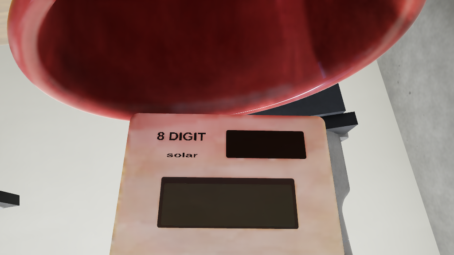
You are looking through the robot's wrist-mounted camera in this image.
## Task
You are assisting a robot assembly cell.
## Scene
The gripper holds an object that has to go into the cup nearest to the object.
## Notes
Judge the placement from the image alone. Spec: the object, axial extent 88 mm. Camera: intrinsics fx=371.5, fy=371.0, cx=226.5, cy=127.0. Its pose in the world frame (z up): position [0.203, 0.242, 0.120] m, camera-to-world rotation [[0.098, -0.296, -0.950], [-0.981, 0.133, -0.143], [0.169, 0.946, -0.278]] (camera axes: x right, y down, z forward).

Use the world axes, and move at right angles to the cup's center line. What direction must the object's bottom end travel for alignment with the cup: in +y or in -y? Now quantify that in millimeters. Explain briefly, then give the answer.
Move right ≈ 2.1 mm, along [0.17, -0.99, 0.00]
Move away from the camera ≈ -22.2 mm, along [-0.99, -0.17, 0.00]
y: 2.1 × -0.99 + -22.2 × -0.17 = 1.7 mm
Answer: 1.7 mm +y

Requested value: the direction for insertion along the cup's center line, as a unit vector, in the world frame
[0.00, 0.00, -1.00]

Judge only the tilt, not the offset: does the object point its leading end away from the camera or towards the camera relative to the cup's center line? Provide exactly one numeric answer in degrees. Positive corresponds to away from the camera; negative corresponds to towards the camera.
15

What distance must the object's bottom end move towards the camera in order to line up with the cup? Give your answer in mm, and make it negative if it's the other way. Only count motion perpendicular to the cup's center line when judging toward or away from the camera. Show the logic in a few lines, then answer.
Leading end at (229, 117), cup at (227, 62)
Gap along the axis ≈ 6.7 mm
Pushed straight in, it lands at (225, 96)
Its miss has a component of 32.6 px away from the camera
Scale that way ≈ 1.47 px/mm
Offset = 32.6 / 1.47 = 22.2 mm
Answer: 22.2

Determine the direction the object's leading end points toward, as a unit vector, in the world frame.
[-0.22, -0.21, -0.95]

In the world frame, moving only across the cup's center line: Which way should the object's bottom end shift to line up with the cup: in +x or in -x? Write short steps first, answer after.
Move right ≈ 2.1 mm, along [0.17, -0.99, 0.00]
Move away from the camera ≈ -22.2 mm, along [-0.99, -0.17, 0.00]
x: 2.1 × 0.17 + -22.2 × -0.99 = 22.3 mm
Answer: +x

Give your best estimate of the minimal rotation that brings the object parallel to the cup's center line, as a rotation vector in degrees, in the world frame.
[12, -13, 0]
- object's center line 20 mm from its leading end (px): (228, 181)
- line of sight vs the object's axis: 59°
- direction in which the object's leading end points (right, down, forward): [0.03, -0.87, 0.50]
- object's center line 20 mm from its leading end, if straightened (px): (242, 185)
